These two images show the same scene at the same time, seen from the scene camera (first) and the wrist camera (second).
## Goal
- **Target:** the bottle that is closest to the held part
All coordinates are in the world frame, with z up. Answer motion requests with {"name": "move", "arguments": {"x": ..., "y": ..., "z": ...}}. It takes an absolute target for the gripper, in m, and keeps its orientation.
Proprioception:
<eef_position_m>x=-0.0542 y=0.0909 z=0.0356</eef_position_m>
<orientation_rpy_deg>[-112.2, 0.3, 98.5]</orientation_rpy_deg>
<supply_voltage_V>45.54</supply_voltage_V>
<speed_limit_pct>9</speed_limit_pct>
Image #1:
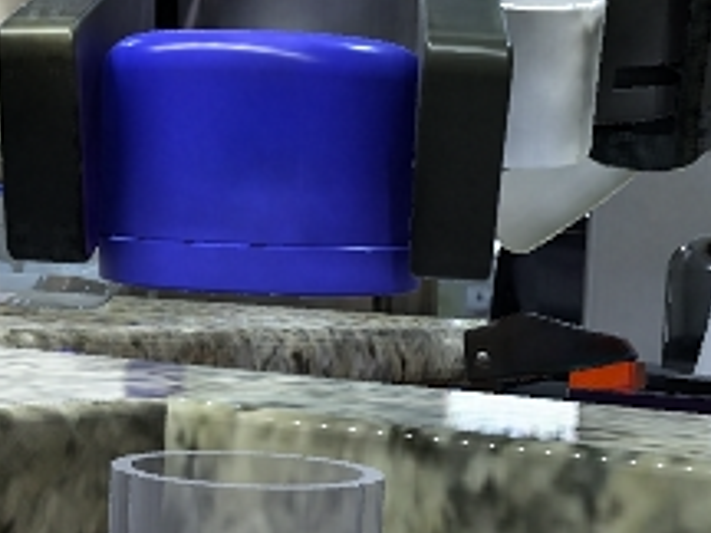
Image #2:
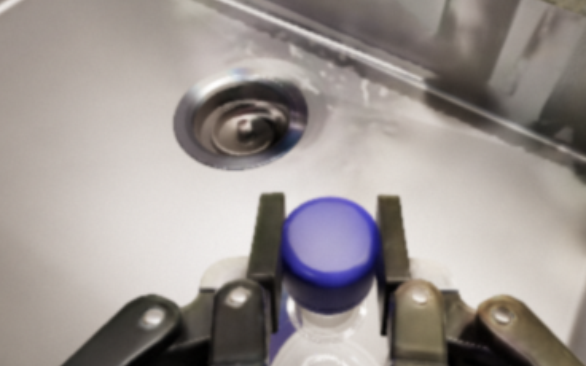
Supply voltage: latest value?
45.54 V
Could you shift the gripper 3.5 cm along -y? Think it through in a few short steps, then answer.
Now at x=-0.0542 y=0.0909 z=0.0356
Move by x=0.0000 y=-0.0350 z=0.0000
x: -0.0542 + 0.0000 = -0.0542
y: 0.0909 - 0.0350 = 0.0559
z: 0.0356 + 0.0000 = 0.0356
Answer: {"name": "move", "arguments": {"x": -0.0542, "y": 0.0559, "z": 0.0356}}
